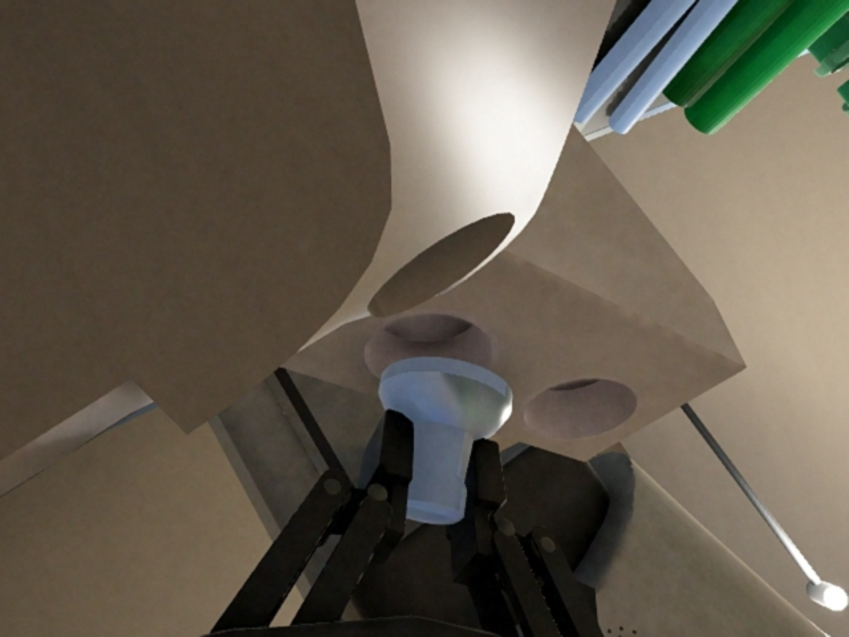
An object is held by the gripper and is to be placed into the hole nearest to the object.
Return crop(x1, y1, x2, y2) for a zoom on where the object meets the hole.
crop(280, 260, 590, 570)
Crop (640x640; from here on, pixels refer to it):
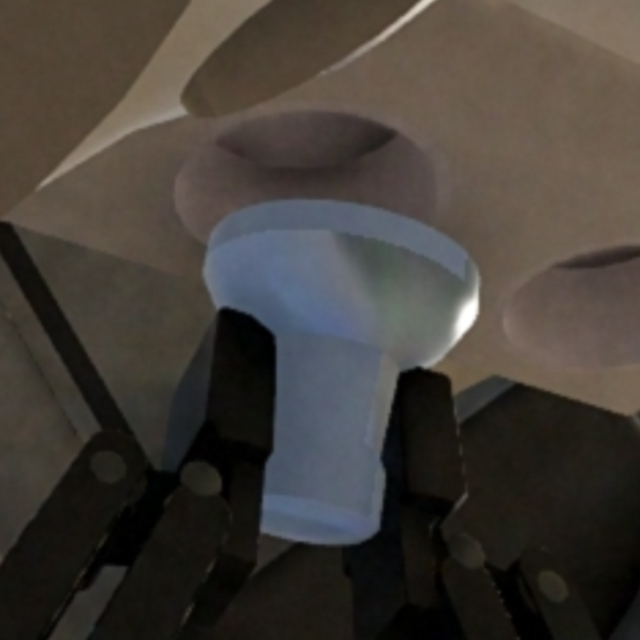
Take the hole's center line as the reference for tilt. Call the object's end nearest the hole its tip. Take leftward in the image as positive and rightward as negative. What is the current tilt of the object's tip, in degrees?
-11°
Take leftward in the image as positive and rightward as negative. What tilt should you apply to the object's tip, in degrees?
11°
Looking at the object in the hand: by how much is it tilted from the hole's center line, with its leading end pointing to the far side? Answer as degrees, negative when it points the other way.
-8
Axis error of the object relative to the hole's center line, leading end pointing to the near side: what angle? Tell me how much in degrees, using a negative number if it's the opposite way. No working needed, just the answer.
8
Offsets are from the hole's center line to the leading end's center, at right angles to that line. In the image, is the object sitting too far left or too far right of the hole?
Right
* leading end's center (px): [342, 266]
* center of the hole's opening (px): [306, 198]
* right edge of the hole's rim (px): [438, 192]
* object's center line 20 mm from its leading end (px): [319, 416]
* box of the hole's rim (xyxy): [174, 111, 437, 271]
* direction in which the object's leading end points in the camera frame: [0.16, -0.83, 0.53]
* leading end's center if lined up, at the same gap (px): [308, 268]
